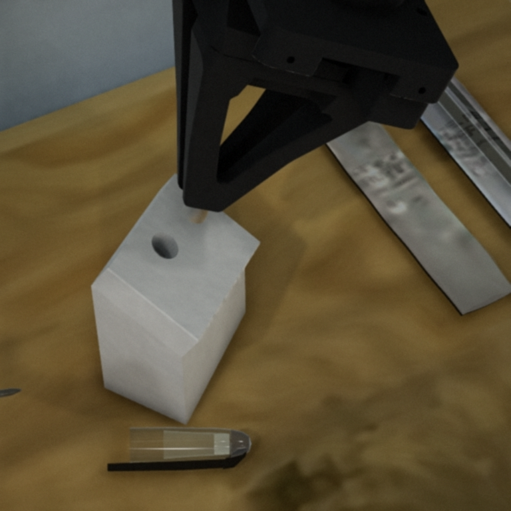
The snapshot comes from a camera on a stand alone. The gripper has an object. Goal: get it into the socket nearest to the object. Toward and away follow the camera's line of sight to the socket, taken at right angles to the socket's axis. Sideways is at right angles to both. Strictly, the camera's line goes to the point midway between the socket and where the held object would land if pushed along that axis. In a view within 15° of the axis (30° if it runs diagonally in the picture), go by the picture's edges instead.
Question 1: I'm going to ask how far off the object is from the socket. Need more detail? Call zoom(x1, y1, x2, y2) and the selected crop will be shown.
zoom(120, 200, 220, 300)
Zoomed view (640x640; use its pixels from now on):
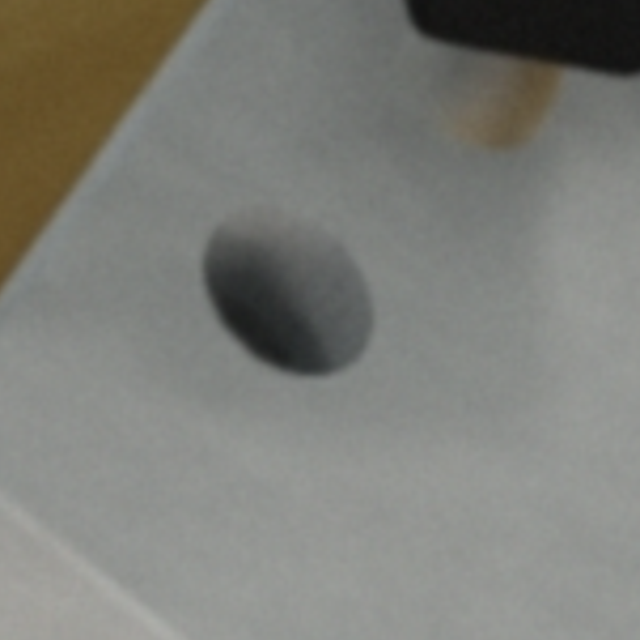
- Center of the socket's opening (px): [288, 291]
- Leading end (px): [467, 92]
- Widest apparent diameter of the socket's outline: 194 px
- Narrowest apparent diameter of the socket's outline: 141 px
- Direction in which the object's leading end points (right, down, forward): [-0.41, 0.70, 0.59]
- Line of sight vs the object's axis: 54 deg
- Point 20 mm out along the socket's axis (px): [465, 105]
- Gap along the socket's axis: 13 mm
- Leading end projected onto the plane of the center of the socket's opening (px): [353, 212]

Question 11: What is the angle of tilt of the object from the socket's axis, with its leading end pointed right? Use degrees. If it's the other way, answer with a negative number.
+12

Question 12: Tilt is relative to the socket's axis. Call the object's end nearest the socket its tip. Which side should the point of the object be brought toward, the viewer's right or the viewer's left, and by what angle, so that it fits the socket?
The viewer's left, 12°

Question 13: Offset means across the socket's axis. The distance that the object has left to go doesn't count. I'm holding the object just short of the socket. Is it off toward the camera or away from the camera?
It's off away from the camera.

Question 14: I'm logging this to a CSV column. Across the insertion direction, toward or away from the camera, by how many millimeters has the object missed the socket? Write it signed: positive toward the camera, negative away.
-8

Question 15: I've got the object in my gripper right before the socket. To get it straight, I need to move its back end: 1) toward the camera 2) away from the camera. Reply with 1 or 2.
1

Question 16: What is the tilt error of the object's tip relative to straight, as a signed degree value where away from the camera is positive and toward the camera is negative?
-9°
